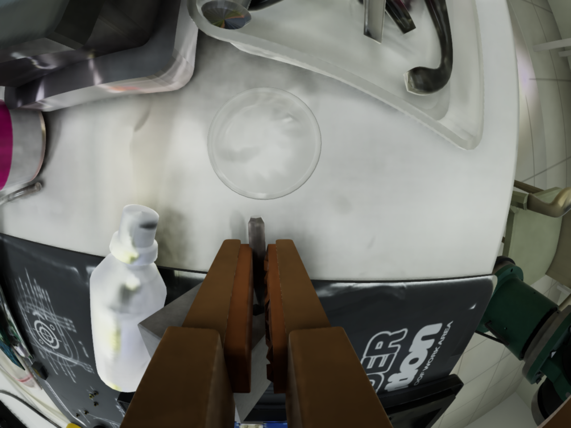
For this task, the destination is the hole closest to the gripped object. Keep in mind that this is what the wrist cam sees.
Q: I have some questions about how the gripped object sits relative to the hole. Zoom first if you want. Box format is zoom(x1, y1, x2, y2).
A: zoom(180, 200, 300, 320)
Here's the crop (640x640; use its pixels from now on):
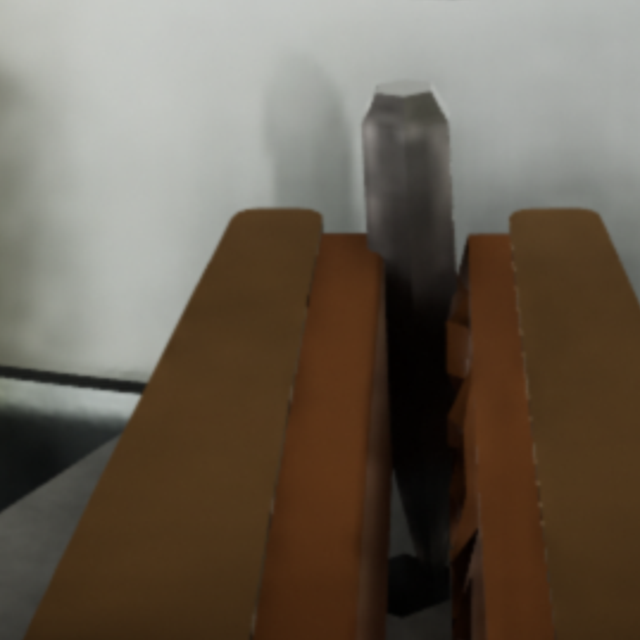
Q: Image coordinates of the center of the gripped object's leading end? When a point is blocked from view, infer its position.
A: (433, 573)
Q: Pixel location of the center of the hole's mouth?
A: (403, 584)
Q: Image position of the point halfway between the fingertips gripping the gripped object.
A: (418, 337)
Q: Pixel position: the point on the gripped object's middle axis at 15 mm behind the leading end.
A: (416, 317)
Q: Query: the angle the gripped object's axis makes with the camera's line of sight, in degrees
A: 54
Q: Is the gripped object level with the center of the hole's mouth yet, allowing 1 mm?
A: yes
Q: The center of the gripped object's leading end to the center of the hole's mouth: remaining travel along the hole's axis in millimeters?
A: 1 mm
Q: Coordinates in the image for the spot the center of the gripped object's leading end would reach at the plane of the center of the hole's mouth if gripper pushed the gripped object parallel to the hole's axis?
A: (433, 582)
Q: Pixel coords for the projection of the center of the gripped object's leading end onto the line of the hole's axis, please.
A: (402, 575)
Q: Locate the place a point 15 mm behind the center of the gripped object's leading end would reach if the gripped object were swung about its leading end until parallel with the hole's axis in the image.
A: (419, 317)
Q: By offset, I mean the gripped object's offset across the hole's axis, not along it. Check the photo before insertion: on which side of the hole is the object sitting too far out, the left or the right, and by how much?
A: The right, 2 mm
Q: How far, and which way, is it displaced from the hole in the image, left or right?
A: 2 mm right
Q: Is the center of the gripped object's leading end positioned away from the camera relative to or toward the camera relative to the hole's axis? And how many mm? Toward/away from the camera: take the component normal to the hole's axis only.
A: 0 mm
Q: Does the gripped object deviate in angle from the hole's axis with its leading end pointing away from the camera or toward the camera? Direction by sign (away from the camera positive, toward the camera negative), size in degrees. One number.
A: 0
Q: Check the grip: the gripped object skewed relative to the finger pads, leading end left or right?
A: right
